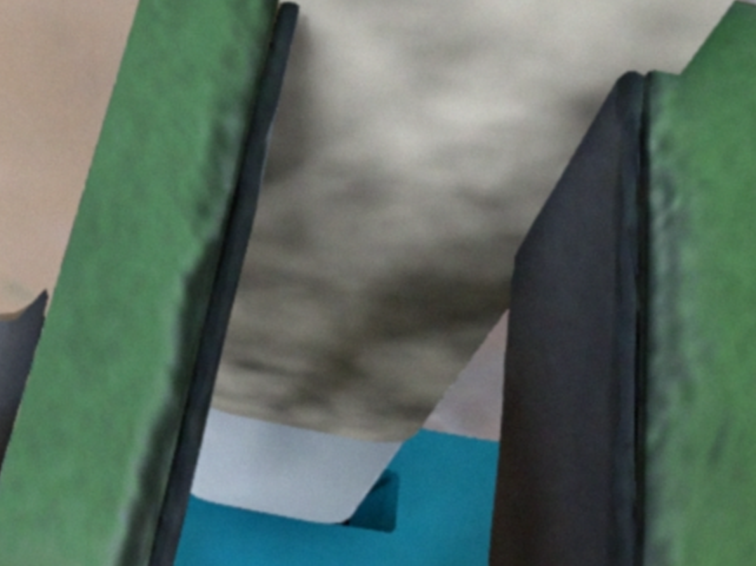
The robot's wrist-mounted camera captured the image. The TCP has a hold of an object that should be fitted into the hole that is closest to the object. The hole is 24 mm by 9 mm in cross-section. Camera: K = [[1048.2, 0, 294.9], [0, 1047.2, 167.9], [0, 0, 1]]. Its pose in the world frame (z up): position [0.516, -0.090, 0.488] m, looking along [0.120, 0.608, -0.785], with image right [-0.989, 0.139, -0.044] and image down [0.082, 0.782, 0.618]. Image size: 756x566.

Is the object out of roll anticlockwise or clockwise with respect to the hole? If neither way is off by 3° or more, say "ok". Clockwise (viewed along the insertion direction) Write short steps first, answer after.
Across its leading end, its midline runs from [199, 471] to [338, 498]
Matched to the hole, that would run from [199, 474] to [338, 495]
So it's rolled about 2° clockwise
Final answer: ok
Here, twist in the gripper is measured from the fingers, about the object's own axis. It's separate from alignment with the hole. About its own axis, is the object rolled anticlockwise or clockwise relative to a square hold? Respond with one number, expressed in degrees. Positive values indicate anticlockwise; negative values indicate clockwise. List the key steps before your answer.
Across its leading end, its midline runs from [199, 471] to [338, 498]
Square in the fingers, that would run from [199, 471] to [337, 498]
So it's rolled about 0°
Final answer: 0
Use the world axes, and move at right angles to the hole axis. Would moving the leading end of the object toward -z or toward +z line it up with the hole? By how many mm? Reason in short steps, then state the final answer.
Move to the right ≈ 7.9 mm, along [-0.95, 0.29, -0.12]
Move toward the bottom of the picture ≈ -0.1 mm, along [0.02, 0.45, 0.89]
z: 7.9 × -0.12 + -0.1 × 0.89 = -1.0 mm
Final answer: 1.0 mm -z
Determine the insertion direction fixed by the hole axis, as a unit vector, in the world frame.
[0.31, 0.84, -0.44]
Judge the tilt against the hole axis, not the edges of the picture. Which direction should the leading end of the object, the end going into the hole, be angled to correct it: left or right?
left
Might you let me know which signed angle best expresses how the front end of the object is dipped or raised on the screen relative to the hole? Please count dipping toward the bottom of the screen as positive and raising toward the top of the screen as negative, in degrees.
+6°
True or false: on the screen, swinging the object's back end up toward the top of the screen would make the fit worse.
True
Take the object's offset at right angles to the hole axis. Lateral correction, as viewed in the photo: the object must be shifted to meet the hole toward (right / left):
Right
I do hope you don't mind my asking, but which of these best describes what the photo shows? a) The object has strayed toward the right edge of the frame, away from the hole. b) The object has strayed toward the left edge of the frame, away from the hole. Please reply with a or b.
b
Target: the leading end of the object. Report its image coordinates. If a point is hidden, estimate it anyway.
[268, 484]
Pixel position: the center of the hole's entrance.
[318, 488]
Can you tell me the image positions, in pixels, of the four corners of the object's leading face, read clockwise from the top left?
[205, 444], [341, 470], [334, 526], [193, 499]
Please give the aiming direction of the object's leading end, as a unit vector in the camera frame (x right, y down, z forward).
[-0.12, 0.51, 0.85]
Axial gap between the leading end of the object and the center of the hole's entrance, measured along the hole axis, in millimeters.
Unclear from nearly end-on: probably 0 to 12 mm. A side view would settle it.
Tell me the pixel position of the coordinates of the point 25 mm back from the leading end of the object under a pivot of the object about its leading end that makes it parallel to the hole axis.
[299, 454]
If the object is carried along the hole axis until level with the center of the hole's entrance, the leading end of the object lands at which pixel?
[265, 488]
